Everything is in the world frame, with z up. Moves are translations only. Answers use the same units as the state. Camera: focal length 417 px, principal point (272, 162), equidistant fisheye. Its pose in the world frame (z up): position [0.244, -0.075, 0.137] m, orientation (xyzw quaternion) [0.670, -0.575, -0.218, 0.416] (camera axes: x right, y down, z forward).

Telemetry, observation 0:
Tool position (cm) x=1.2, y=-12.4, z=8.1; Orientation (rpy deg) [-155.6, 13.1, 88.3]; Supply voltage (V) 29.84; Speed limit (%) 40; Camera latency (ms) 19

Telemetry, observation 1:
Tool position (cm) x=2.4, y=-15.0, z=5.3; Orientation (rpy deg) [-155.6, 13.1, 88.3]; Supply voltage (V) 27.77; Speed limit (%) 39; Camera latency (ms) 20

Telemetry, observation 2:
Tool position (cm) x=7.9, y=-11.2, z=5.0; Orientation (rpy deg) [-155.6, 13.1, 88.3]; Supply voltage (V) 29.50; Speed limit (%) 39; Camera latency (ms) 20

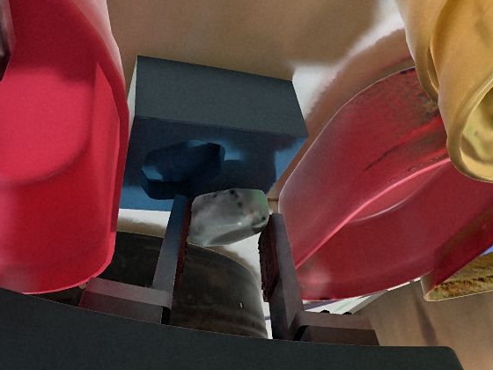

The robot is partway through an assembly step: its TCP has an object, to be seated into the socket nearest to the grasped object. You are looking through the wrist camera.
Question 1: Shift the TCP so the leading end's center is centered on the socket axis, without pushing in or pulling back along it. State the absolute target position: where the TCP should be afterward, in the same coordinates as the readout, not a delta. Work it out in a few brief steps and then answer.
Now at x=7.9, y=-11.2, z=5.0
Move by x=1.5, y=2.0, z=0.0
x: 7.9 + 1.5 = 9.4
y: -11.2 + 2.0 = -9.2
z: 5.0 + 0.0 = 5.0
Answer: x=9.4, y=-9.2, z=5.0
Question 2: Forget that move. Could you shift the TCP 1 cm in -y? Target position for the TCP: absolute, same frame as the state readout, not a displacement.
x=7.9, y=-12.2, z=5.0
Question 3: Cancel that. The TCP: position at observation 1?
x=2.4, y=-15.0, z=5.3
